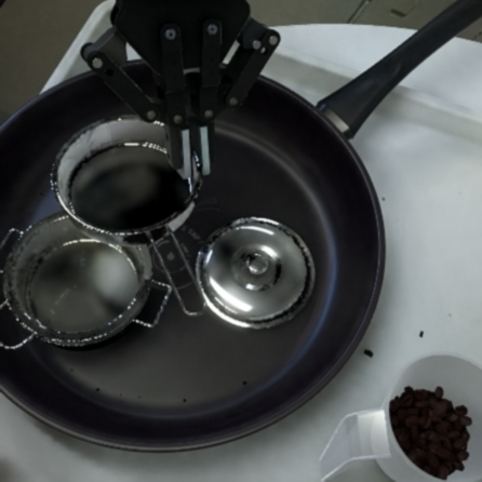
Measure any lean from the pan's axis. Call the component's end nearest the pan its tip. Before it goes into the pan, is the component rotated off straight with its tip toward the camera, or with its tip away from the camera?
It's rotated with its tip toward the camera.
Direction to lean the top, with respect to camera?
Toward the camera.
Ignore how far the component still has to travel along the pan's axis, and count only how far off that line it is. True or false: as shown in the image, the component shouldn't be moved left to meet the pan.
True
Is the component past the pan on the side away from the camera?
Yes
